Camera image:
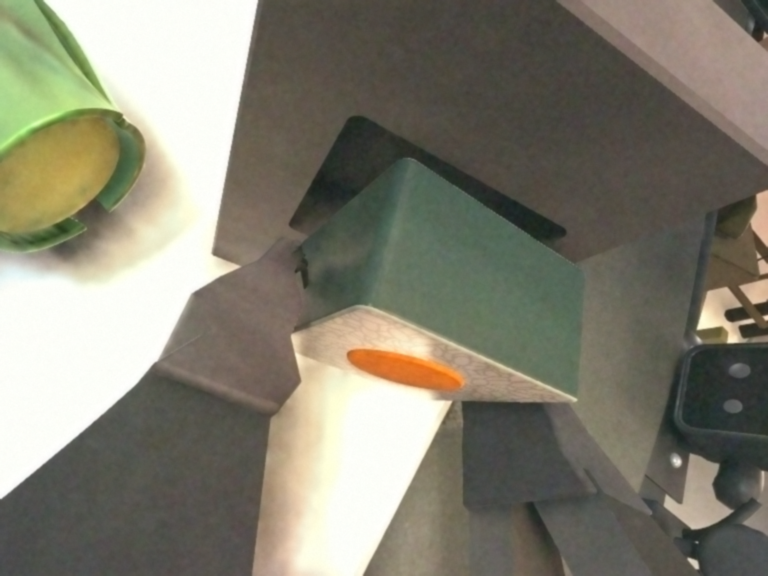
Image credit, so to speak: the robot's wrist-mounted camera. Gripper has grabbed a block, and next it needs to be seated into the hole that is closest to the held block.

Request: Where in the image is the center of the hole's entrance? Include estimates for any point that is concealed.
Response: [410, 229]
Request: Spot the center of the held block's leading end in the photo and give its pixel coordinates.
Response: [432, 251]
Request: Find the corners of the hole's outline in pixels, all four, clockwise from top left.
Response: [352, 110], [573, 232], [440, 293], [286, 226]
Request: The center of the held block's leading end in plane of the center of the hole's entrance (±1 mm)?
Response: no
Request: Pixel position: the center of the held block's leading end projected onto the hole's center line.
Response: [405, 246]
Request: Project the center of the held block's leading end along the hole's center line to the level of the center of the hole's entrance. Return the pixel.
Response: [436, 234]
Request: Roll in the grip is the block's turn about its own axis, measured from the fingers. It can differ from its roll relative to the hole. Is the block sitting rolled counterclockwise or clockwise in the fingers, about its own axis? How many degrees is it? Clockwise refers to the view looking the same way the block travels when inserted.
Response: 3° counterclockwise
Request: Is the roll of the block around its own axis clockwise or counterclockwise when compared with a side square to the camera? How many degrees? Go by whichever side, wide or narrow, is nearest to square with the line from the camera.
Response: 32° clockwise
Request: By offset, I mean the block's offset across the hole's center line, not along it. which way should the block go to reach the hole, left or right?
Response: left
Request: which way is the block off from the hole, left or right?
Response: right
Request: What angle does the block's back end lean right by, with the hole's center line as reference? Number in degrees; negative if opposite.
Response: 0
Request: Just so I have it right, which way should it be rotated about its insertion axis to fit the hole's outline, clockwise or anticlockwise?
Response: Anticlockwise
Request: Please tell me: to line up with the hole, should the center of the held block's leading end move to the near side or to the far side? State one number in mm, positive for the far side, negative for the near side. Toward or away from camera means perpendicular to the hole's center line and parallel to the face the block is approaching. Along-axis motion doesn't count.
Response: 0
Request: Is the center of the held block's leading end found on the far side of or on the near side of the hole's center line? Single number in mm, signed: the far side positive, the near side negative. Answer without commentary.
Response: 0
